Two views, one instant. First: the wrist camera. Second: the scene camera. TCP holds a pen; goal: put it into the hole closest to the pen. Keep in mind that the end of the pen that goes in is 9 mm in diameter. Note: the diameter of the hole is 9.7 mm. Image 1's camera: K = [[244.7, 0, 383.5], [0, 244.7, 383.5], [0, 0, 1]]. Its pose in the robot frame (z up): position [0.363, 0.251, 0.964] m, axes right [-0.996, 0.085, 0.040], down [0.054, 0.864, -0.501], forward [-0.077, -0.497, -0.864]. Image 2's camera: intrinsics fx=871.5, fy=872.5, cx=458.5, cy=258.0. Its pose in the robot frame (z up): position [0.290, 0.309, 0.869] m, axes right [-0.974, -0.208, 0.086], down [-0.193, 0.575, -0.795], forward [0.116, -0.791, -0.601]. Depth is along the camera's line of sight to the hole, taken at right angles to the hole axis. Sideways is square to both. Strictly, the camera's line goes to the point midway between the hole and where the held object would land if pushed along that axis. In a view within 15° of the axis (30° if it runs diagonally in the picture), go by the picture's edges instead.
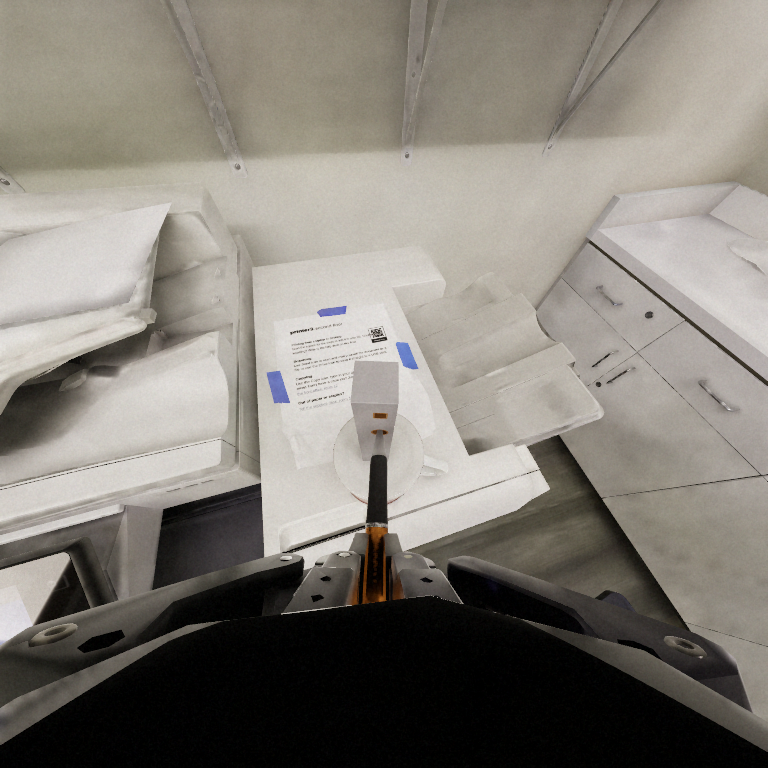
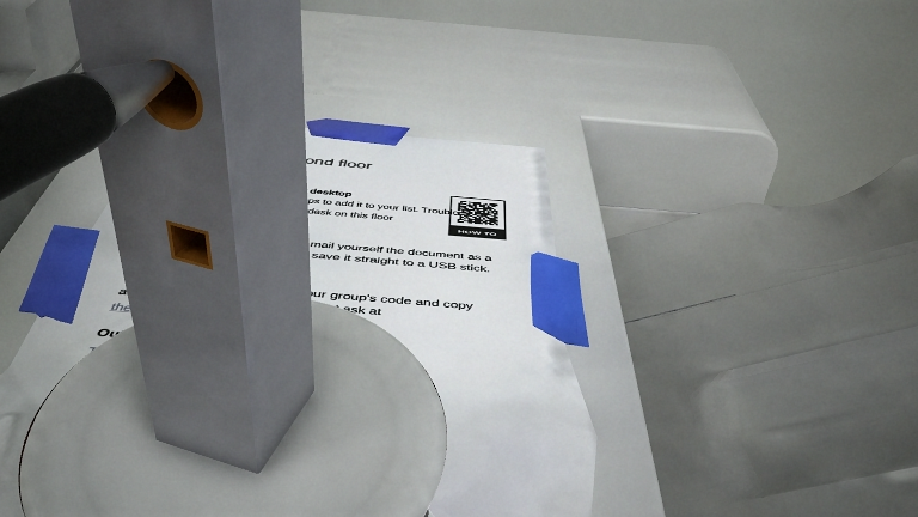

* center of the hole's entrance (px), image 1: (379, 432)
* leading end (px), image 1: (379, 430)
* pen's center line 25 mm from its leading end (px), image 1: (378, 468)
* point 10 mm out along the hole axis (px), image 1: (379, 447)
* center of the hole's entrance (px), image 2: (169, 95)
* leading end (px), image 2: (164, 71)
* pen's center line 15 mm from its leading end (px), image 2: (101, 100)
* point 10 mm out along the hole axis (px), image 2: (130, 123)
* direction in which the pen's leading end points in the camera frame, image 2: [0.30, -0.45, 0.84]
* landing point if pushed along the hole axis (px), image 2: (165, 70)
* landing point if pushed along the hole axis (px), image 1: (379, 430)

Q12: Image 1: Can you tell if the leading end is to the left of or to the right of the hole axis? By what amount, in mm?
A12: 0.0 mm

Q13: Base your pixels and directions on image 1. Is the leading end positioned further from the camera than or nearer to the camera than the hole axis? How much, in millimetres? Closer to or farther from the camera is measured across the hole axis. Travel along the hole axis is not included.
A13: nearer, 4.3 mm

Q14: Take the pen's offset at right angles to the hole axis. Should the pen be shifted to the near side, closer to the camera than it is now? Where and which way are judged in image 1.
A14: No

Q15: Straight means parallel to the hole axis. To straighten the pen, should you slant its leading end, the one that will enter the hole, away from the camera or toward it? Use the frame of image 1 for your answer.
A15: toward

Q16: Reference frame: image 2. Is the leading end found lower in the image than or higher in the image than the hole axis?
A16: higher

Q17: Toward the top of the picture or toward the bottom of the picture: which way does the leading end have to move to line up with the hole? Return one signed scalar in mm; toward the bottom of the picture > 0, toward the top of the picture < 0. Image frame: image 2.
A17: 3.3
